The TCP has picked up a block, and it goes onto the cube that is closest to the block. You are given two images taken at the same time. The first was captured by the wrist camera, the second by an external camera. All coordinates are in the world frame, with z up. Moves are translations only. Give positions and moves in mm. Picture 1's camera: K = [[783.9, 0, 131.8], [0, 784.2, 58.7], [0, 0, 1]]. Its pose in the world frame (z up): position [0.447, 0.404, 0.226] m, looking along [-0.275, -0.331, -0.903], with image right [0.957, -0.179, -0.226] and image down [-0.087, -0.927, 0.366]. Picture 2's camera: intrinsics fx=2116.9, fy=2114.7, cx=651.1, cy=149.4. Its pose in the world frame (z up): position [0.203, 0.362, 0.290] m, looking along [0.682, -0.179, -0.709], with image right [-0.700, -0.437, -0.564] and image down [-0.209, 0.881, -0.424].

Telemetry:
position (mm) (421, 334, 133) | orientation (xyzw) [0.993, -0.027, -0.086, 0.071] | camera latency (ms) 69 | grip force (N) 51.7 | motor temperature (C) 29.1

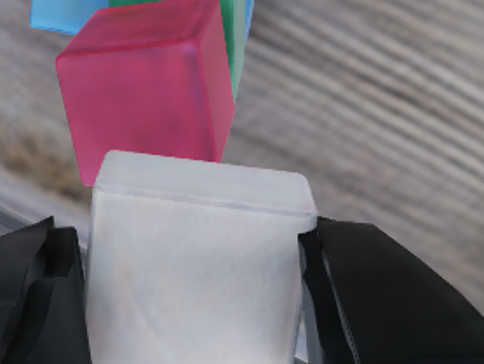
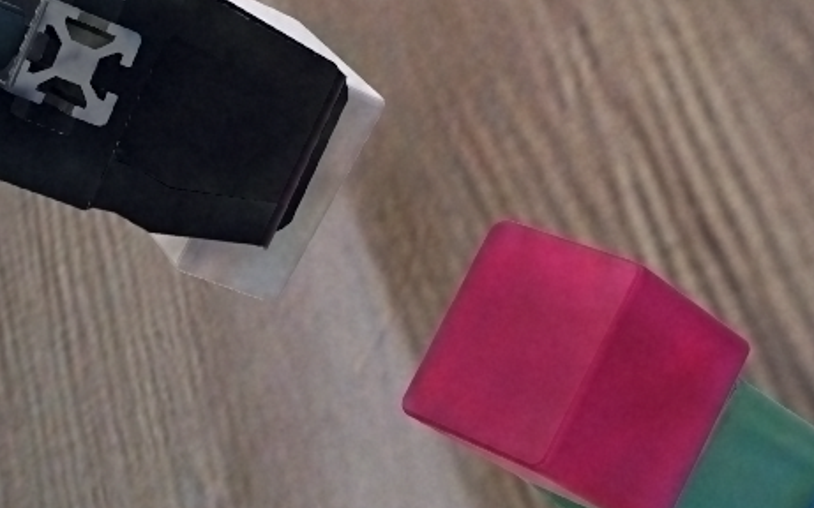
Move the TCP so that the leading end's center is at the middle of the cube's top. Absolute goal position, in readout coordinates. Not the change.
(405, 341, 99)
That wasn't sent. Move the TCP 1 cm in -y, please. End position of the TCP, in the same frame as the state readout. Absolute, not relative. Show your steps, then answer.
Now at (421, 334, 133)
Move by (0, -10, 0)
x: 421 + 0 = 421
y: 334 - 10 = 324
z: 133 + 0 = 133
So: (421, 324, 133)
